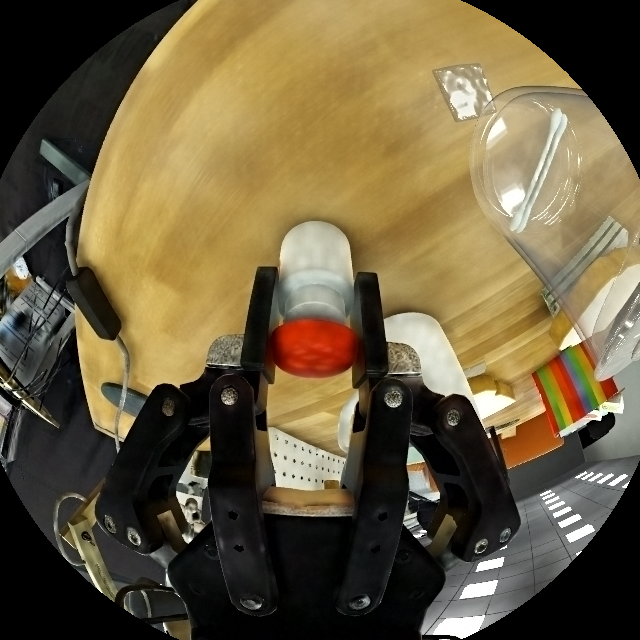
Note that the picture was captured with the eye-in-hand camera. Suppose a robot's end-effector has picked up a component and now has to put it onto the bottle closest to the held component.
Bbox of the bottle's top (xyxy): [283, 303, 346, 345]
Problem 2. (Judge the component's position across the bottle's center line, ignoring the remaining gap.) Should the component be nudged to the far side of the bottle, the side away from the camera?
No
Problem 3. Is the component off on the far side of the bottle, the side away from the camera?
Yes
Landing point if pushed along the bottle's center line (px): (314, 331)
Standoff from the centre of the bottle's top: 4.0 mm
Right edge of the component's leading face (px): (357, 340)
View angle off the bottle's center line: 48 deg
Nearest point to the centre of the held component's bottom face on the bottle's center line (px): (314, 335)
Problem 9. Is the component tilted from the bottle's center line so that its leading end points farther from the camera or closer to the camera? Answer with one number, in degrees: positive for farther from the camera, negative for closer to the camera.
-14
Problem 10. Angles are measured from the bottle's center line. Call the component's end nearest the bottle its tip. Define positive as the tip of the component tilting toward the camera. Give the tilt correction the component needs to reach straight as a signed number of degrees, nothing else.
-14
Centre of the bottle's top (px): (314, 326)
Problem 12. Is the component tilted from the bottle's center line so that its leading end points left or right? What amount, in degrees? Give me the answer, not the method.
1 deg right
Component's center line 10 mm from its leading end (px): (313, 367)
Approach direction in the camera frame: [-0.01, -0.73, 0.68]
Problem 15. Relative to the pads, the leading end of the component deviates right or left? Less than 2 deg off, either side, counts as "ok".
ok
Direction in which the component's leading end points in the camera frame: [0.02, -0.87, 0.49]
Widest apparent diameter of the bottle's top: 63 px
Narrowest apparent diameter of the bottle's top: 42 px
